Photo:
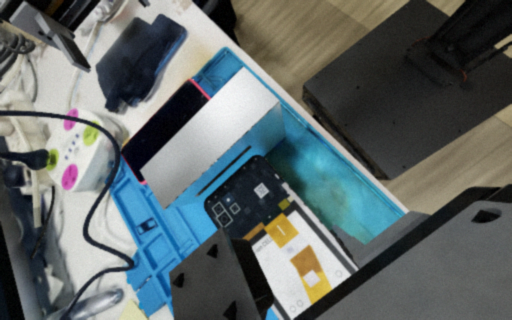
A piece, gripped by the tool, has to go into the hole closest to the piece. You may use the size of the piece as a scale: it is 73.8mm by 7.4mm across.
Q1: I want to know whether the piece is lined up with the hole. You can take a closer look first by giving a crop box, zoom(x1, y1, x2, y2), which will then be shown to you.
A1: zoom(120, 40, 400, 320)
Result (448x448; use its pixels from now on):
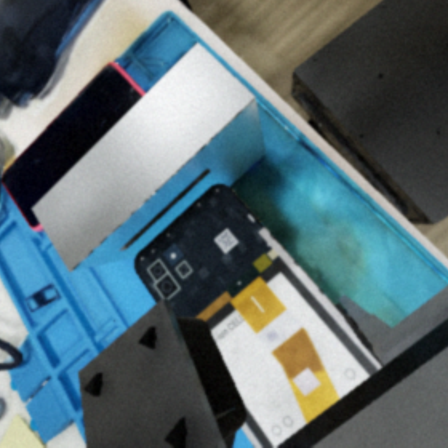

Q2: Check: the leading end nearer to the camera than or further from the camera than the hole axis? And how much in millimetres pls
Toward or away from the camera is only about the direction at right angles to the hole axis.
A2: Unclear from this view: probably between 7.0 mm nearer and 6.0 mm further. A closer look or another angle would help.
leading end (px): x=175, y=220
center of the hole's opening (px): x=164, y=210
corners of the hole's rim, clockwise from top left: x=117, y=251, x=207, y=167, x=211, y=170, x=126, y=249
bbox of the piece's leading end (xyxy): [132, 181, 218, 257]
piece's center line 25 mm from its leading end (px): x=201, y=254
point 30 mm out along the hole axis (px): x=194, y=249
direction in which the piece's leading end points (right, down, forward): [-0.63, -0.73, 0.25]
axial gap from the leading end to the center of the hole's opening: 10.5 mm
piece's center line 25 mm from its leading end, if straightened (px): x=201, y=254
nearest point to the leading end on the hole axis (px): x=174, y=223
